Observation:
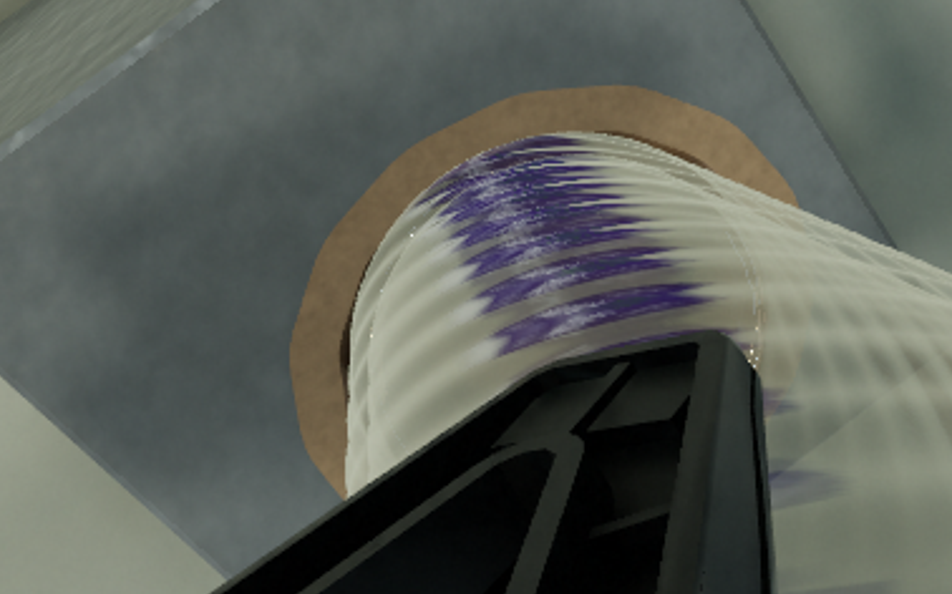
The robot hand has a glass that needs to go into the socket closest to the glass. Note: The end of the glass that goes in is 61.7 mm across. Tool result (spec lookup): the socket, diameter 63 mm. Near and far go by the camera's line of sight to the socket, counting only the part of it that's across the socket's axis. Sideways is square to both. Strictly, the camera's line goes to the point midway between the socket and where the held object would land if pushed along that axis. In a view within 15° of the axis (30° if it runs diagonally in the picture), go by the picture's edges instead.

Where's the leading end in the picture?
[563, 337]
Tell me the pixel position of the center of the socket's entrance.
[565, 340]
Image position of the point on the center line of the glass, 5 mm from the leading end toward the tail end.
[571, 350]
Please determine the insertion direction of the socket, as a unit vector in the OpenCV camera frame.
[-0.31, -0.38, 0.87]
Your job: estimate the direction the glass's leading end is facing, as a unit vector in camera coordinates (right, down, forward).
[-0.23, -0.20, 0.95]
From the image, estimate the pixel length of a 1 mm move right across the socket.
7.2
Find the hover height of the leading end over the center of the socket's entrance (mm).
5.6 mm
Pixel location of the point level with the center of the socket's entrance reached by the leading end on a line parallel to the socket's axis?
[551, 317]
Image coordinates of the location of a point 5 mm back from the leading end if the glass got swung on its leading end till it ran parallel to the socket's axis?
[574, 356]
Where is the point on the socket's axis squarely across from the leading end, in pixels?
[577, 360]
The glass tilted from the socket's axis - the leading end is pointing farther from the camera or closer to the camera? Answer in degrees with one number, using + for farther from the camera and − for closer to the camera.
12
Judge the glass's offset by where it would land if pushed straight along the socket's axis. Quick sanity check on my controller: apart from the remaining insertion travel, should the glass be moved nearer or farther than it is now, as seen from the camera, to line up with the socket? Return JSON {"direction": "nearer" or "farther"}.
{"direction": "farther"}
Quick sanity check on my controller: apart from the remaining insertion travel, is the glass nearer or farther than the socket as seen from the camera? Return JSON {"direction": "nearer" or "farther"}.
{"direction": "nearer"}
